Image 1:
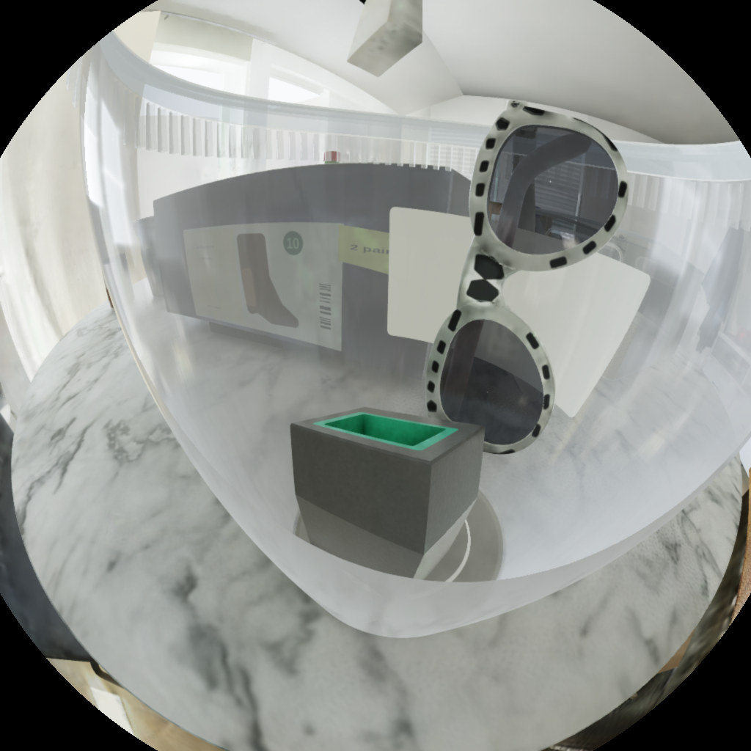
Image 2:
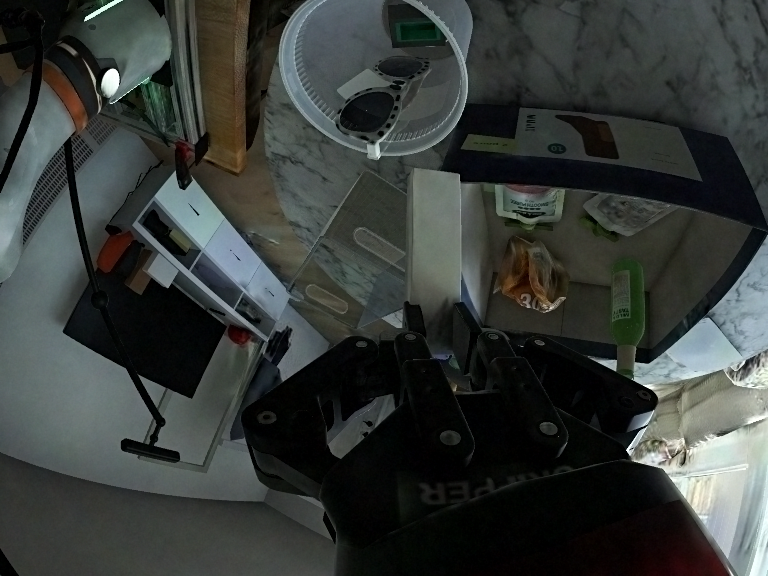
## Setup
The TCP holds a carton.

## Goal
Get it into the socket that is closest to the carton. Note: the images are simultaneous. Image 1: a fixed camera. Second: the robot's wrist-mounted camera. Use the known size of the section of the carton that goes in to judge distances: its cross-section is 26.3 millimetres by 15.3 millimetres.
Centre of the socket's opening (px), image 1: (383, 427)
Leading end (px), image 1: (382, 51)
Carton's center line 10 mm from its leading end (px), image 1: (384, 39)
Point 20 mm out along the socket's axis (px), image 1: (384, 346)
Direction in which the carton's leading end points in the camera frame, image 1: [-0.09, 0.99, 0.08]
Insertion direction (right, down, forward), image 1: [-0.01, 1.00, 0.09]
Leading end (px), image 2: (433, 175)
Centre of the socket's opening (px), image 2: (418, 31)
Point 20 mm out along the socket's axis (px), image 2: (420, 47)
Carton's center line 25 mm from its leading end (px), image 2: (433, 218)
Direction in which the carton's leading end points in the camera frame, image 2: [0.03, -1.00, 0.08]
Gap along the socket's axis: 129 mm
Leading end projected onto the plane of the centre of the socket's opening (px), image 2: (418, 30)
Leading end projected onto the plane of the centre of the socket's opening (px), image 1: (382, 427)
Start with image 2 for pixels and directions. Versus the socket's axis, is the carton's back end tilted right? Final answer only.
No
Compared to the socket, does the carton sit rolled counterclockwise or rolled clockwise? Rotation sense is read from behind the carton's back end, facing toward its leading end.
Clockwise
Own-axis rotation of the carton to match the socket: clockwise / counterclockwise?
Counterclockwise
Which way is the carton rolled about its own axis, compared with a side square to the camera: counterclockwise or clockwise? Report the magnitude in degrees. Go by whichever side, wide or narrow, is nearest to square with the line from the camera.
17.3° clockwise
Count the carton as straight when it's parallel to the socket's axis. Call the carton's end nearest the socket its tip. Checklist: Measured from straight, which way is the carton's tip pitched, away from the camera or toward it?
The tip is pitched 3.4° toward the camera.
